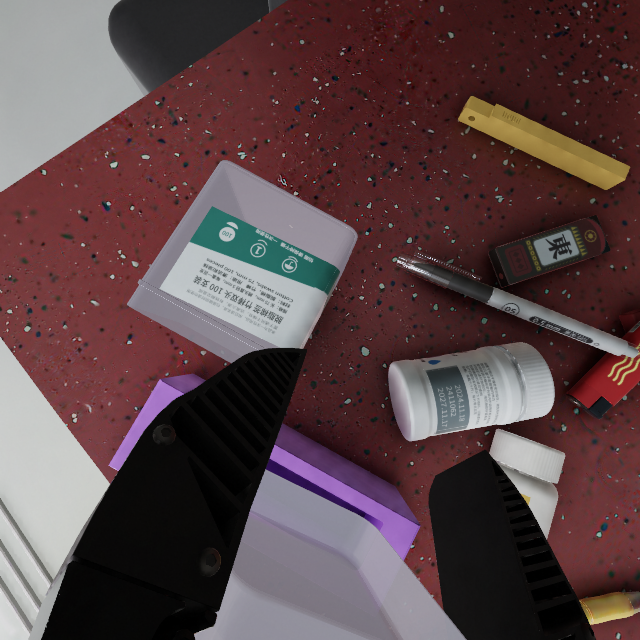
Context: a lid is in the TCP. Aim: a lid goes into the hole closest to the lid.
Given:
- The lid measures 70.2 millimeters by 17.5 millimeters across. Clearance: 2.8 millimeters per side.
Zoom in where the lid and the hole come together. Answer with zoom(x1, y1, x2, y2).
zoom(120, 300, 460, 640)
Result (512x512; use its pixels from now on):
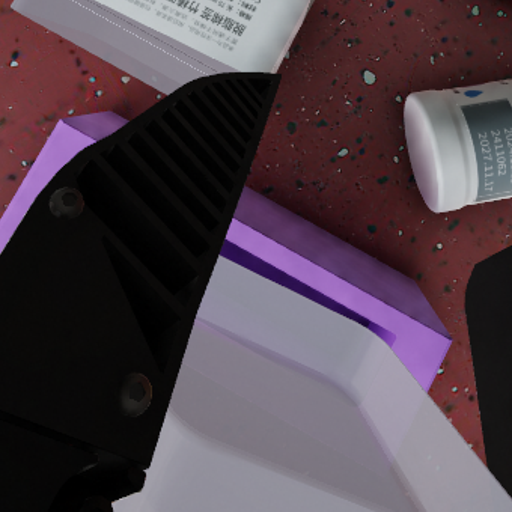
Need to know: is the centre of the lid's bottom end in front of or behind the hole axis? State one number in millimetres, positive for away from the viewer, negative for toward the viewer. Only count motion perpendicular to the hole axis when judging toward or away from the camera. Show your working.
Leading end at (254, 311), hole at (261, 307)
Gap along the axis ≈ 17.4 mm
Pushed straight in, it lands at (257, 286)
Its miss has a component of 20.7 px toward the viewer
Scale that way ≈ 3.65 px/mm
Offset = 20.7 / 3.65 = 5.7 mm
Final answer: -5.7
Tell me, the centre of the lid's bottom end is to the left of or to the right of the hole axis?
Left
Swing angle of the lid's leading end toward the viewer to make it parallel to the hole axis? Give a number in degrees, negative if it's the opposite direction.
-2
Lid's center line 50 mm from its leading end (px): (311, 453)
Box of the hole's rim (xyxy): [125, 205, 397, 411]
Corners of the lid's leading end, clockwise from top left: (163, 227), (369, 328), (339, 389), (125, 292)
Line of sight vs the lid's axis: 28°
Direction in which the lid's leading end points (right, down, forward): [-0.27, 0.02, 0.96]
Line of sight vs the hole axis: 22°
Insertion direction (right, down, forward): [-0.03, 0.10, 0.99]
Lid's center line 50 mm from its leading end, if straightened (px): (237, 439)
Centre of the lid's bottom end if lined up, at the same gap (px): (259, 335)
